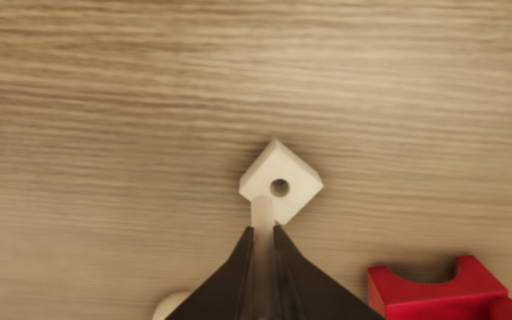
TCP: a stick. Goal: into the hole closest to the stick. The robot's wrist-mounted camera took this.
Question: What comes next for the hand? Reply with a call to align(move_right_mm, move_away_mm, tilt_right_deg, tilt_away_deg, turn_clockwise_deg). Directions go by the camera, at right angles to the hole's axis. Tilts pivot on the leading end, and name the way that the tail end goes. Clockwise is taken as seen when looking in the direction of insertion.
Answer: align(8.4, 4.1, 1, -23, 0)
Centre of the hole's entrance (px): (279, 188)
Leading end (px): (262, 201)
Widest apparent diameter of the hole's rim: 20 px
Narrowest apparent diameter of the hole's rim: 18 px
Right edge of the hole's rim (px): (289, 187)
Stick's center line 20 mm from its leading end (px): (264, 243)
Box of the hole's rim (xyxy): [269, 179, 289, 197]
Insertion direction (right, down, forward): [0.00, -0.34, 0.94]
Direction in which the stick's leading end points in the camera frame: [-0.03, -0.68, 0.74]
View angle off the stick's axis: 50 deg
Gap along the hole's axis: 19.9 mm
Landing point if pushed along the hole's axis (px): (261, 182)
